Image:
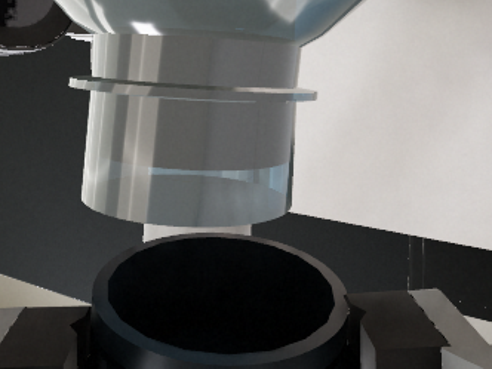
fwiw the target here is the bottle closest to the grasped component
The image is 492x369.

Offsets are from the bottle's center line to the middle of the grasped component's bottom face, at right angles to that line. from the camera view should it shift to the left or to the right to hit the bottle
to the left
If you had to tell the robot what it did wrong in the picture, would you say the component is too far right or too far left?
I'd say it's too far right.
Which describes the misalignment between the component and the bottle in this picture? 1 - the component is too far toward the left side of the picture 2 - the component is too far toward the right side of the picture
2
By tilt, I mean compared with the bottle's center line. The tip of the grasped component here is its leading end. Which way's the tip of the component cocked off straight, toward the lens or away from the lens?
Toward
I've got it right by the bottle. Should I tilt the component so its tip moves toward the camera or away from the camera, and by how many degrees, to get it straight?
Tip away from the camera, 6°
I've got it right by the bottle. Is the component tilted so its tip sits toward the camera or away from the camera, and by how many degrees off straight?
Tip toward the camera, 6°
